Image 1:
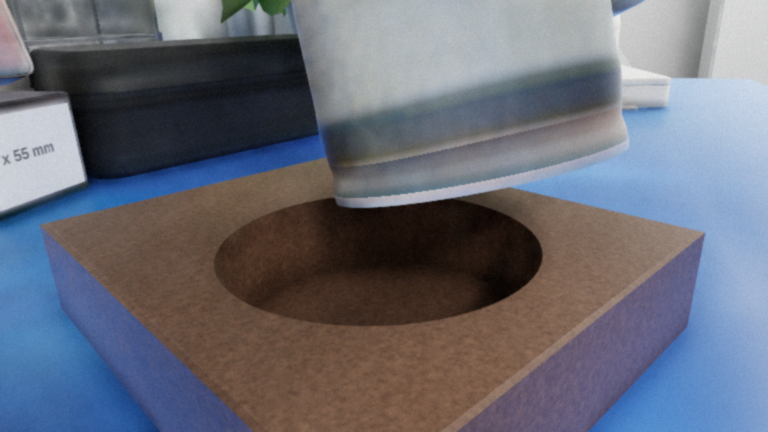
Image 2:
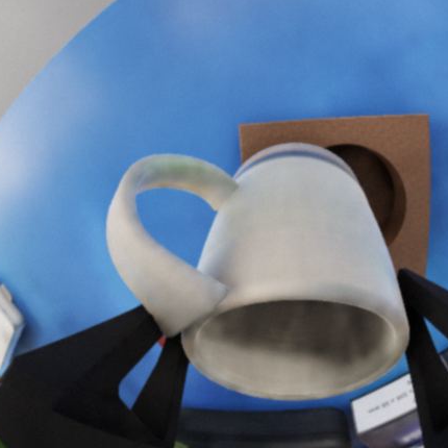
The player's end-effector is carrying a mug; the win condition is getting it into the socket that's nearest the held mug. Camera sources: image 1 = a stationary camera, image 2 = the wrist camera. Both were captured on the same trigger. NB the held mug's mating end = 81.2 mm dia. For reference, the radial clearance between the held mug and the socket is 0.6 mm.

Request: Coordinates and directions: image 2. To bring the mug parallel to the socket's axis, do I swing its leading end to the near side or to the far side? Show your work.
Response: If it were straight, the mug would be seen about 15° from end-on
It's seen about 30° from end-on
Its rear end leans 30 - 15 = 15° to the far side, so its leading end points to the near side
Final answer: far side

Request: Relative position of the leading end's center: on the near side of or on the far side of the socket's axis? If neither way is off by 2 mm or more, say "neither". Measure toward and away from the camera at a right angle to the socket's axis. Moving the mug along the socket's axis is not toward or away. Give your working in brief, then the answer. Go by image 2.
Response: Image 2: leading end at [294, 208], socket at [345, 208]
Image 1: leading end at [474, 171], socket at [378, 241]
Let g be the gap along the axis, d the offset away from image 2's camera, and s the offset to the right in image 2
s ≈ -29.8 mm
In image 2 it looks -16.1 mm out along the axis: 0.3 g + 0.92 d + 0.24 s = -16.1
In image 1 it looks 18.9 mm out along the axis: 0.92 g + 0.21 d - 0.32 s = 18.9
Solving: g = 13.4 mm, d = -14.1 mm
Final answer: near side
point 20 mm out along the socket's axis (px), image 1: [375, 167]
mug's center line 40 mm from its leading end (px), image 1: [448, 27]
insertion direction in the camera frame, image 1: [0.03, 0.94, 0.34]
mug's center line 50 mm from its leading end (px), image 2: [296, 263]
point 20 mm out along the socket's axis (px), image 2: [351, 217]
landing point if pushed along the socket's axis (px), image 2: [294, 203]
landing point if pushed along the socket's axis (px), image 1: [473, 215]
